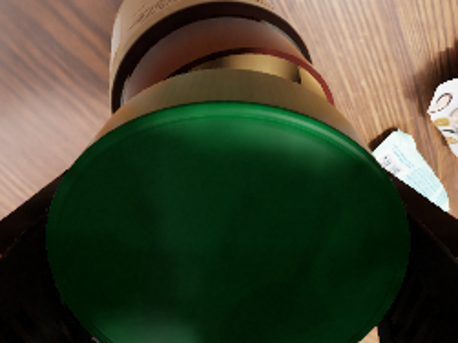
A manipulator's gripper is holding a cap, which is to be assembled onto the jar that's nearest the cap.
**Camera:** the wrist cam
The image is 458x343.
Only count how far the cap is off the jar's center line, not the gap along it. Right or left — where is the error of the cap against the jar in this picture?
Left

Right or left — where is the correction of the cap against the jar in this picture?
Right

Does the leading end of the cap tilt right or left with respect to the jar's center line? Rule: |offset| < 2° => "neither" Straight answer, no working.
right

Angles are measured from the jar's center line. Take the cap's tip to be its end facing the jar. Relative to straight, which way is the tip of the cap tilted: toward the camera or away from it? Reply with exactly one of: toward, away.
away

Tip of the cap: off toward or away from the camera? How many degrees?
Away, 20°

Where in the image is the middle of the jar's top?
(236, 148)

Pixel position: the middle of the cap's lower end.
(228, 216)

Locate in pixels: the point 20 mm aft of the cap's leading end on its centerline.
(227, 272)

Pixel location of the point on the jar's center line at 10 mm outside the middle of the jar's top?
(247, 171)

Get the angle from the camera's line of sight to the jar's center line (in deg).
41°

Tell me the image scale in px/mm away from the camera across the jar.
2.8

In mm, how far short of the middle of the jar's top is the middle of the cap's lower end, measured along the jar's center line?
23.2 mm

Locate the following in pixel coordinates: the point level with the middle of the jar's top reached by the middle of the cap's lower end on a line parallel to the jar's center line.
(207, 153)
